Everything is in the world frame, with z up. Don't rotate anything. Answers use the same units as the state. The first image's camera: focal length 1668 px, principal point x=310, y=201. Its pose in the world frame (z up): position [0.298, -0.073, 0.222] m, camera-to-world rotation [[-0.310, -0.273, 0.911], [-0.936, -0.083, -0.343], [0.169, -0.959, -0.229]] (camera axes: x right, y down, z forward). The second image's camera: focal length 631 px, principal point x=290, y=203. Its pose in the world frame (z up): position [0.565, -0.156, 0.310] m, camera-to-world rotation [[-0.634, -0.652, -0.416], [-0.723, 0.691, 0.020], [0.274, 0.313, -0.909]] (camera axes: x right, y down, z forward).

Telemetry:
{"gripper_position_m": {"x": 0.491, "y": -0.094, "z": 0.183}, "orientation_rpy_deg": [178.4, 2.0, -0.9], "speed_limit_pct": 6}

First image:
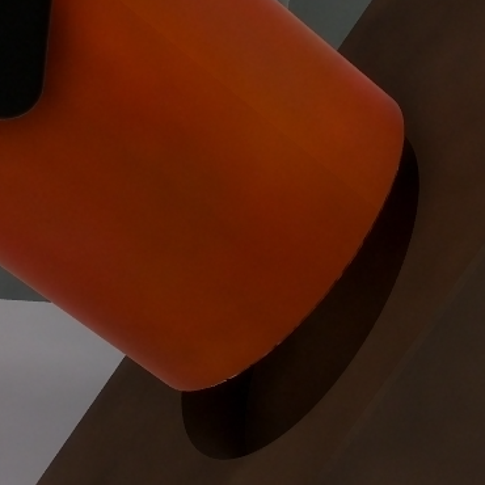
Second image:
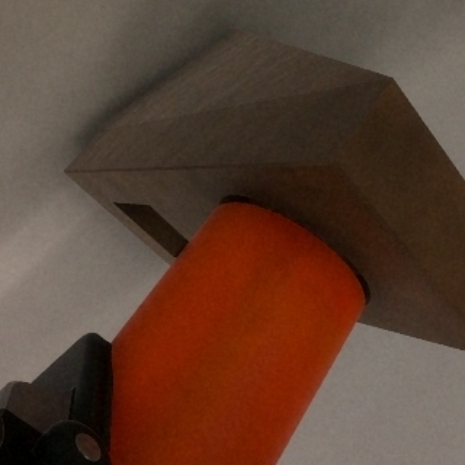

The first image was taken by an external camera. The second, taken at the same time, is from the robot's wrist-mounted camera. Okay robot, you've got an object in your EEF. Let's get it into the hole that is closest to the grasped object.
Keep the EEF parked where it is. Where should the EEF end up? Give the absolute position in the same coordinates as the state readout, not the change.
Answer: {"x": 0.491, "y": -0.094, "z": 0.183}

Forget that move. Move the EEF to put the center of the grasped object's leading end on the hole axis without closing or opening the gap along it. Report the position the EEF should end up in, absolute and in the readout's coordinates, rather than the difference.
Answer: {"x": 0.489, "y": -0.092, "z": 0.180}
